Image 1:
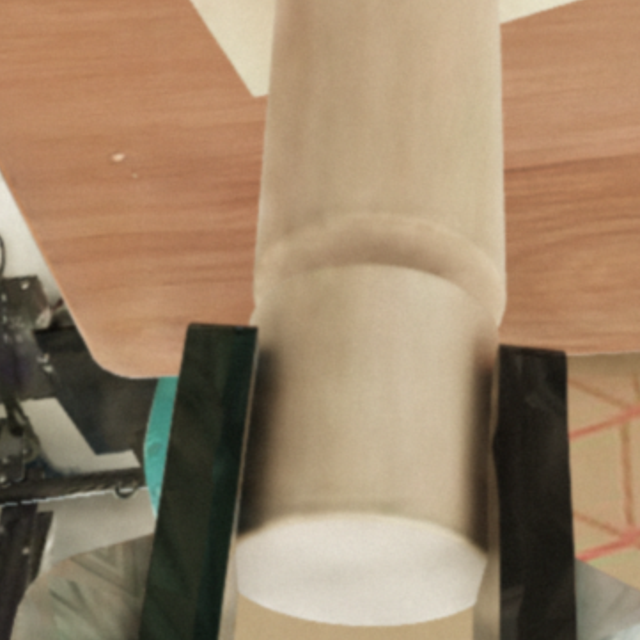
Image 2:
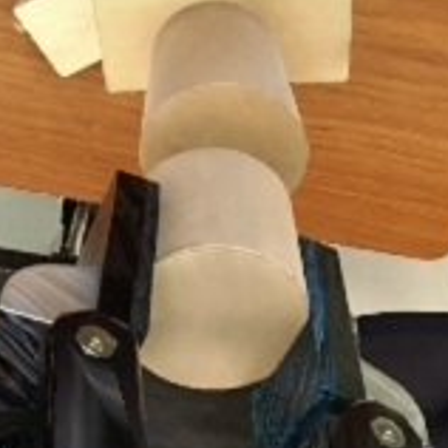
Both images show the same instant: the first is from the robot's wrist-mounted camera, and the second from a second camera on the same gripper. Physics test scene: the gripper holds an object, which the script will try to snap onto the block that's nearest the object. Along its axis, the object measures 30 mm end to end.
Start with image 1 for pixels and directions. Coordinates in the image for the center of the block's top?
(379, 303)
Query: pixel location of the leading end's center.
(374, 333)
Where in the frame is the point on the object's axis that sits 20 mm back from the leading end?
(364, 489)
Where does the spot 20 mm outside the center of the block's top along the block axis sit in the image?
(371, 437)
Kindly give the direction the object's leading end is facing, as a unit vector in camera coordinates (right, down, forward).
[0.04, -0.83, 0.56]
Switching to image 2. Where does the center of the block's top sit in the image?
(223, 158)
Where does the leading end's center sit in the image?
(211, 215)
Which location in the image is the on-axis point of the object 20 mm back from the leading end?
(213, 283)
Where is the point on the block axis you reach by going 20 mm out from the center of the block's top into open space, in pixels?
(221, 226)
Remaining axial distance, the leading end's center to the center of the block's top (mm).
9.7 mm
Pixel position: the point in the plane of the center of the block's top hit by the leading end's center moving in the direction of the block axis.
(212, 184)
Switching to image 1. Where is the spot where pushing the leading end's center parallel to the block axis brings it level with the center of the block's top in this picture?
(378, 270)
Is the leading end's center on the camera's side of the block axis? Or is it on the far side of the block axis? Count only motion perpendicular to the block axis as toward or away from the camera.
camera's side
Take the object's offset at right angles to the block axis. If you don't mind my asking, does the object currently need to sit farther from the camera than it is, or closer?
farther
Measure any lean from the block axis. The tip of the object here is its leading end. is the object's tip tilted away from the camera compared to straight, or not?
no
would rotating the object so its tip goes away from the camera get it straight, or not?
yes
